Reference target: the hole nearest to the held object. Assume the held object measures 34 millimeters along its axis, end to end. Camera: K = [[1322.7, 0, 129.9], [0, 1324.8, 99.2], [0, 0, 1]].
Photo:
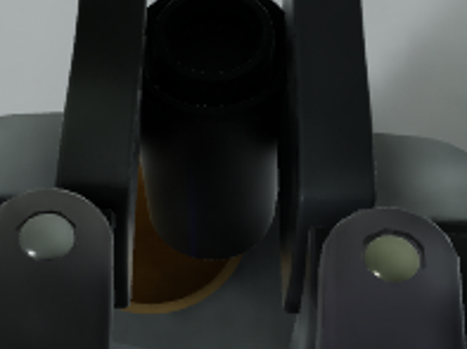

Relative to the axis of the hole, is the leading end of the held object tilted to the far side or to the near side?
Near side

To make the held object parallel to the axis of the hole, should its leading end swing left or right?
Right
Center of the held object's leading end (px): [211, 207]
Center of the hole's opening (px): [156, 227]
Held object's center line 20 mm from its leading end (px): [213, 109]
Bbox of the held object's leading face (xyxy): [147, 155, 274, 262]
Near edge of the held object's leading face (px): [224, 261]
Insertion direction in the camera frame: [0.14, 0.59, 0.80]
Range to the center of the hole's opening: 17.6 cm
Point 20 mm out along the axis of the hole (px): [136, 142]
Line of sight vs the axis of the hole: 32°
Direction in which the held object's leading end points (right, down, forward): [0.04, 0.64, 0.77]
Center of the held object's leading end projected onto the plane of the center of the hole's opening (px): [213, 221]
